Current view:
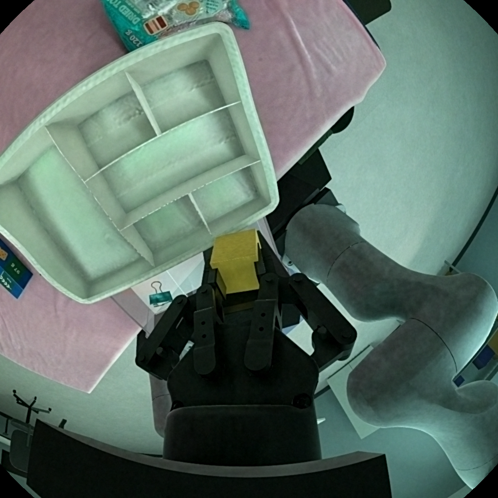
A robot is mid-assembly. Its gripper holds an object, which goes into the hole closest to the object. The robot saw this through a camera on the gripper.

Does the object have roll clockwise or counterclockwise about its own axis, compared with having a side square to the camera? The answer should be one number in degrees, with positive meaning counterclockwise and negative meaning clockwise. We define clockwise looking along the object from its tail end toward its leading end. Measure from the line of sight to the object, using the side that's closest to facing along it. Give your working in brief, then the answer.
Across its leading end, its midline runs from (226, 279) to (265, 272)
Square to the camera, that would run from (226, 283) to (264, 269)
So it's rolled about 15° clockwise
Final answer: -15
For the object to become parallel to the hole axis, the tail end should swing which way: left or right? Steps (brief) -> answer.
Leading end at (245, 276)
30 mm back along its center line: (235, 249)
If it were straight, that would be at (242, 247)
The difference has a component of 7.2 px left
At about 1.26 px/mm, that's 7.2 / 1.26 = 5.7 mm
Its tail end leans asin(5.7 / 30) = 11° that way, so its leading end points right
Final answer: Right
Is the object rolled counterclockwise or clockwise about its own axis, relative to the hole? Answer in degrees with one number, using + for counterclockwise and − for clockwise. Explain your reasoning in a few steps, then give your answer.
Across its leading end, its midline runs from (226, 279) to (265, 272)
Matched to the hole, that would run from (226, 283) to (264, 268)
So it's rolled about 17° clockwise
Final answer: -17
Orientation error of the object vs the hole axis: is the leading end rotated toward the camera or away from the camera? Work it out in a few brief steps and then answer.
If it were straight, the object would be seen about 51° from end-on
It's seen about 47° from end-on
Its tail end leans 51 - 47 = 4° toward the camera, so its leading end points away from the camera
Final answer: Away
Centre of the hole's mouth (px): (239, 288)
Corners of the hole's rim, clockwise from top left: (215, 280), (253, 272), (265, 297), (222, 307)
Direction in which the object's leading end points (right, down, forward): [0.24, 0.77, 0.59]
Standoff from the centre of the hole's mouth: 10.9 mm
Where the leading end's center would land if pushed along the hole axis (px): (246, 285)
